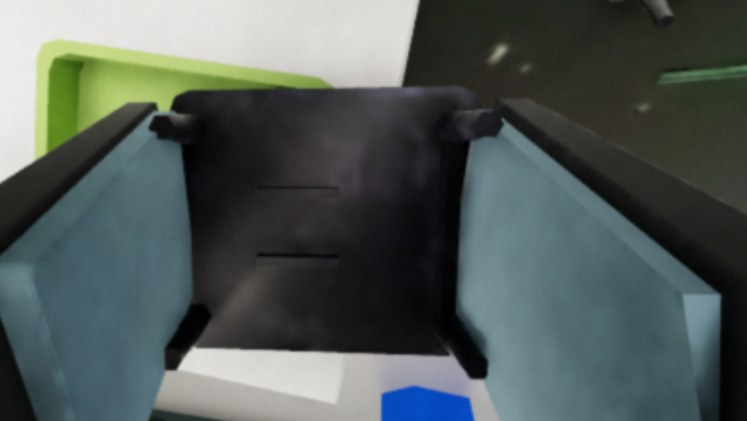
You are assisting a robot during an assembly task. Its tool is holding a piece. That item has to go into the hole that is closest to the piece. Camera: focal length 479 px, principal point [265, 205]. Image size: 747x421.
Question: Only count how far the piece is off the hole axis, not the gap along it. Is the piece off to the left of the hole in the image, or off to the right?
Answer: It's off to the right.
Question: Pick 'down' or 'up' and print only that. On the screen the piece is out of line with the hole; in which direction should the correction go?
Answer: up
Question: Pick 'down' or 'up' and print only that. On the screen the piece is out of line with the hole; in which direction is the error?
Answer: down
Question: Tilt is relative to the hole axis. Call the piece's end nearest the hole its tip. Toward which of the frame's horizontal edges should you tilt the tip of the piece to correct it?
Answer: Toward the top edge
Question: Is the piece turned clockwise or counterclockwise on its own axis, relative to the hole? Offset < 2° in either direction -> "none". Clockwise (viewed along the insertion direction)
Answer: Counterclockwise
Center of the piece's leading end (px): [318, 221]
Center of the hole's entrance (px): [170, 194]
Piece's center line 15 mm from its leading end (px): [319, 242]
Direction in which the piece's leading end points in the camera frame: [0.10, -0.14, 0.99]
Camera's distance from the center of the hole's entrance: 8.9 cm
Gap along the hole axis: 10.7 mm
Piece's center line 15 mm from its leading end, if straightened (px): [312, 253]
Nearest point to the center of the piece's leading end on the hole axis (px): [147, 208]
